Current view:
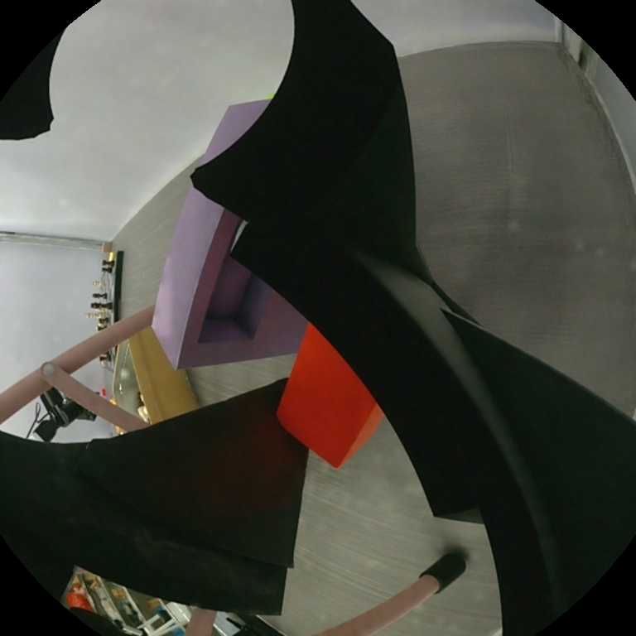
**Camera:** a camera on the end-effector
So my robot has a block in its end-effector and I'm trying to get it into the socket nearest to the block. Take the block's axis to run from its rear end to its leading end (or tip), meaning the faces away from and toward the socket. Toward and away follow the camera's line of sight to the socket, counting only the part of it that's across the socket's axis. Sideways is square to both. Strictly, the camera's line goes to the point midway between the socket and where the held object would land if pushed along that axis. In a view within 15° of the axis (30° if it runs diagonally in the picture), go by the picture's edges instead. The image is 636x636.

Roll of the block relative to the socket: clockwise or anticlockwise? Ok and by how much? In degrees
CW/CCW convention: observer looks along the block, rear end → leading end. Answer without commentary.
anticlockwise, 1°
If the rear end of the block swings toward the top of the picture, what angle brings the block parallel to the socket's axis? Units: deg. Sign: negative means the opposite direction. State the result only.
-6
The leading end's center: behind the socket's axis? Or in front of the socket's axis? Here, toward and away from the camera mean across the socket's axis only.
behind
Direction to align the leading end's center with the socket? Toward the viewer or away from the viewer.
toward
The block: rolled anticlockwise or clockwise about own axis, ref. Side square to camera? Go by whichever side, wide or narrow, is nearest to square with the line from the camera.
anticlockwise
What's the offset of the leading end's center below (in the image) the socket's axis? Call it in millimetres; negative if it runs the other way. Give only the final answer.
+3.0
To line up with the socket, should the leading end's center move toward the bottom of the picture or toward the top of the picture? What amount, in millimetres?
up, 3.0 mm
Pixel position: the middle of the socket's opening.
(249, 279)
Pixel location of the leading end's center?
(320, 348)
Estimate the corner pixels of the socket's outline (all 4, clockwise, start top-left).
(248, 195), (304, 219), (253, 339), (197, 343)
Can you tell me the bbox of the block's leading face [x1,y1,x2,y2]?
[272, 268, 365, 419]
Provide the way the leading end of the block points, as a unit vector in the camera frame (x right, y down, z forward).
[-0.76, -0.43, 0.49]
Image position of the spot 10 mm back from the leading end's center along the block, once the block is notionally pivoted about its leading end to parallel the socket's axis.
(343, 367)
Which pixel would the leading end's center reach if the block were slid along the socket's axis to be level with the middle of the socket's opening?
(264, 302)
